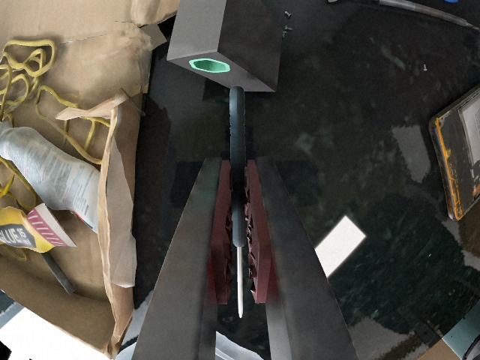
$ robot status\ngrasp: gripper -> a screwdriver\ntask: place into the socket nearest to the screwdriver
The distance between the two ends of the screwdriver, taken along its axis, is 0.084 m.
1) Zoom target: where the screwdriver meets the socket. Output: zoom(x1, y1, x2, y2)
zoom(150, 20, 300, 170)
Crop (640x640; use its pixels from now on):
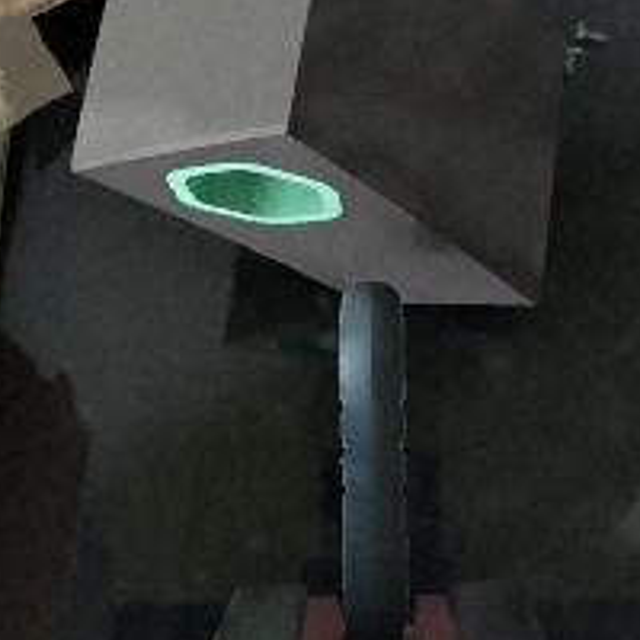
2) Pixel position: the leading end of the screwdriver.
(371, 286)
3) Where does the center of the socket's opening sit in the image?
(255, 195)
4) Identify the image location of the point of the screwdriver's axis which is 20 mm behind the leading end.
(374, 550)
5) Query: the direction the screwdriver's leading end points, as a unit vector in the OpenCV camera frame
[-0.01, -0.99, -0.12]
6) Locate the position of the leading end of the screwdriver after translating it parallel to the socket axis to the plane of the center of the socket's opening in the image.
(380, 221)
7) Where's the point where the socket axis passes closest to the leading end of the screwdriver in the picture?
(244, 261)
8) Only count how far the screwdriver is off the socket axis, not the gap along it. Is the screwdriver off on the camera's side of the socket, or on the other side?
the other side
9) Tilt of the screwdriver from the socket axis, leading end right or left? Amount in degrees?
left, 7.8°
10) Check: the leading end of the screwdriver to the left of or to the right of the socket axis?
right
